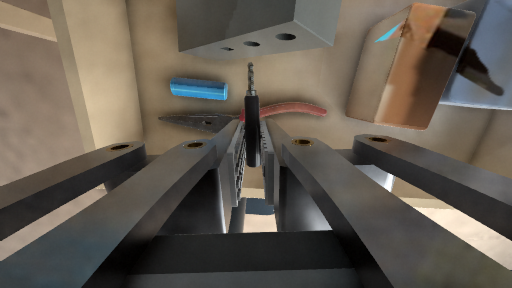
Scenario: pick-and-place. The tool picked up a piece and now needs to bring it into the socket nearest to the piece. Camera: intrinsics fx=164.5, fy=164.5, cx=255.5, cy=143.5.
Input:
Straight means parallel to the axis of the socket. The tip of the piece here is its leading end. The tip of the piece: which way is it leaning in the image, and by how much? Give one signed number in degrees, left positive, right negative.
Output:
6°
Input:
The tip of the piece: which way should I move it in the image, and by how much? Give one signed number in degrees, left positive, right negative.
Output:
-6°
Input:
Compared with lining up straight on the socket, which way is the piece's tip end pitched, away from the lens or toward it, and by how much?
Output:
Toward the lens, 4°
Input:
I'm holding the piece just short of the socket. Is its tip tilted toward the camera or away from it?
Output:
Toward the camera.
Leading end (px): [250, 62]
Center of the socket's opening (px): [251, 44]
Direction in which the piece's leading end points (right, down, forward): [-0.03, -0.93, -0.37]
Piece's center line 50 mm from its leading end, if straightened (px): [244, 150]
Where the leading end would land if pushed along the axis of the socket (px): [251, 40]
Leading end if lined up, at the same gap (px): [250, 63]
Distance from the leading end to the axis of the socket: 5.6 mm
